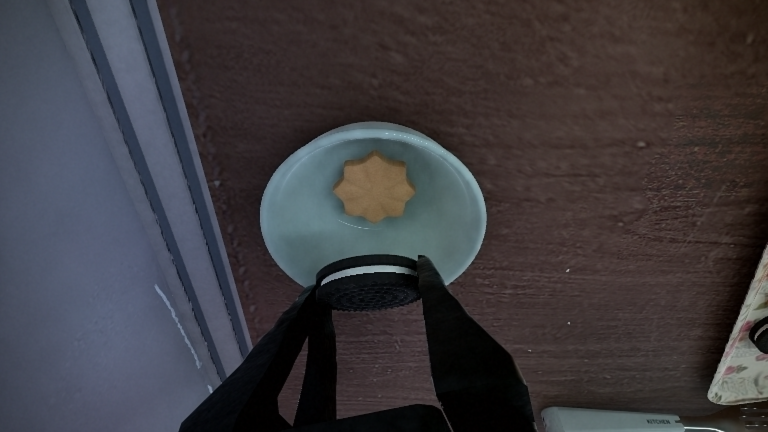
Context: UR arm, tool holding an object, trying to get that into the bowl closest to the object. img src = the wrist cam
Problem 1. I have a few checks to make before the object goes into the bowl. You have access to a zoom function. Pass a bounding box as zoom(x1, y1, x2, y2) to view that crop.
zoom(150, 0, 570, 420)
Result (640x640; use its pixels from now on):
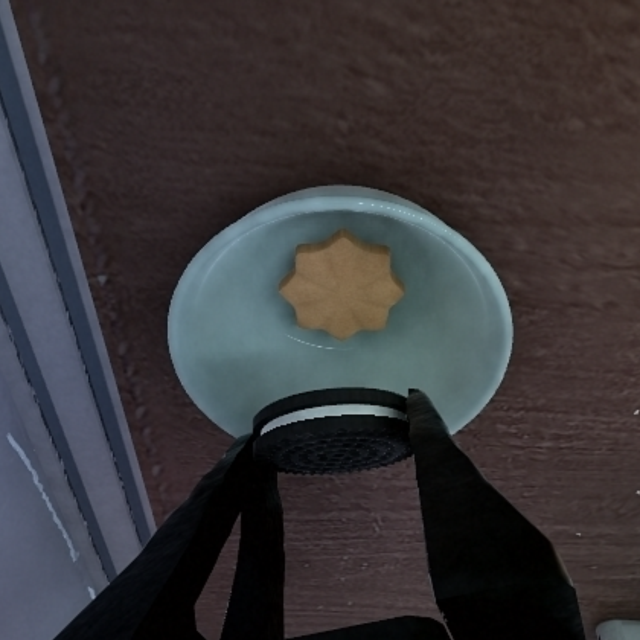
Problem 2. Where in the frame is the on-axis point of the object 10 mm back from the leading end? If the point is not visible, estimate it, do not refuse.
(338, 451)
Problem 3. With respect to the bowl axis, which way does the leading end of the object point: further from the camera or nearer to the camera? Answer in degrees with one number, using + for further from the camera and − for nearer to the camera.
-26
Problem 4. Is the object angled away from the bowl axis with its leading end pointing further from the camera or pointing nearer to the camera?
Nearer
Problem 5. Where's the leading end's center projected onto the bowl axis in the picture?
(339, 415)
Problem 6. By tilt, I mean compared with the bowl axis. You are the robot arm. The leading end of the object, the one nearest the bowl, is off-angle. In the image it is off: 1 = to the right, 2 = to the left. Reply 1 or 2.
2
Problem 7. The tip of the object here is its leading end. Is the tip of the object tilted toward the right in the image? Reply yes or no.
no
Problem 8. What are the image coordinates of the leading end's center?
(335, 416)
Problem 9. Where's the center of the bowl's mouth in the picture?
(340, 356)
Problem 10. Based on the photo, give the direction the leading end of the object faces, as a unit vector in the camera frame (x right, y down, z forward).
[-0.09, -0.89, 0.44]
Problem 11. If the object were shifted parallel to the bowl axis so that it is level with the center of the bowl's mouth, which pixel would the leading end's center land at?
(337, 357)
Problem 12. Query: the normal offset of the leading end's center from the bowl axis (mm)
1.1 mm
